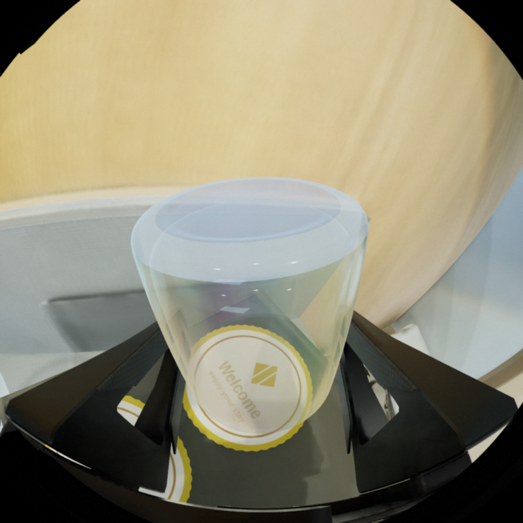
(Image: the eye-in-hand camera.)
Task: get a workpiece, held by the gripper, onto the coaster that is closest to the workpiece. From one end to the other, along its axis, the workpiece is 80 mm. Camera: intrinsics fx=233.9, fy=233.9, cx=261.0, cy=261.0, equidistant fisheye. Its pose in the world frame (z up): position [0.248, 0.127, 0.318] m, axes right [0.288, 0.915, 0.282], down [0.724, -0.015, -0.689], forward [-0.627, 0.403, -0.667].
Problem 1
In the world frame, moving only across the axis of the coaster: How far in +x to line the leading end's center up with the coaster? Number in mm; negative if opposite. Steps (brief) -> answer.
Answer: Move right ≈ 0.9 mm, along [0.30, 0.95, 0.00]
Move down in the image ≈ 3.1 mm, along [0.95, -0.30, 0.00]
x: 0.9 × 0.3 + 3.1 × 0.95 = 3.2 mm
Final answer: 3.2

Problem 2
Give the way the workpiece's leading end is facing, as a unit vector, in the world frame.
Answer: [0.28, 0.25, -0.93]

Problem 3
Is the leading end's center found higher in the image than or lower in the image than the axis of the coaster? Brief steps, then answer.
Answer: Leading end at (260, 364), coaster at (250, 383)
Gap along the axis ≈ 24.7 mm
Pushed straight on, it lands at (248, 378)
Its miss has a component of 5.0 px up in the image
Scale that way ≈ 1.6 px/mm
Offset = 5.0 / 1.6 = 3.1 mm
Final answer: higher

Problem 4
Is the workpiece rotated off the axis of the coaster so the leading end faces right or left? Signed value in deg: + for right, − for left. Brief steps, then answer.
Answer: Leading end at (260, 364)
50 mm back along its center line: (253, 285)
If it were straight, that would be at (304, 310)
The difference has a component of 46.3 px left
At about 2.9 px/mm, that's 46.3 / 2.9 = 16.0 mm
Its rear end leans asin(16.0 / 50) = 19° that way, so its leading end points right
Final answer: 19

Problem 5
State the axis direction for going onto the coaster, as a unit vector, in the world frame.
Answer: [0.00, 0.00, -1.00]

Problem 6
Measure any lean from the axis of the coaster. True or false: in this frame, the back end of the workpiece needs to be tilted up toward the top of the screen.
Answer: False

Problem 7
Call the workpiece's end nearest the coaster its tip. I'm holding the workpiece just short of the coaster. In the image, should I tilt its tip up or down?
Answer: Up

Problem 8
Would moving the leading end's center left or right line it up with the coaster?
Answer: right

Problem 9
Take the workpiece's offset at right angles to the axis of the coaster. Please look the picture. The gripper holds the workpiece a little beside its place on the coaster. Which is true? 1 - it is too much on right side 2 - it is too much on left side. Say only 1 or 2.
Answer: 2

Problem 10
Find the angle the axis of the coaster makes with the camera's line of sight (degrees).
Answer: 21 deg

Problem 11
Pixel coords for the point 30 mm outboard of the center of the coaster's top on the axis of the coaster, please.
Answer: (265, 367)

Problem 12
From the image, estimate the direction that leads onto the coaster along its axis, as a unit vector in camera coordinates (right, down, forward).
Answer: [-0.28, 0.69, 0.67]

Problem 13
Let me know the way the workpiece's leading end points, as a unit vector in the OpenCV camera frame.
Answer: [0.04, 0.84, 0.54]

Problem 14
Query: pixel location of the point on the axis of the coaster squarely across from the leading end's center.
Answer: (262, 370)

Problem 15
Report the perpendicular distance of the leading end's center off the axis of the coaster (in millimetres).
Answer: 3.3 mm
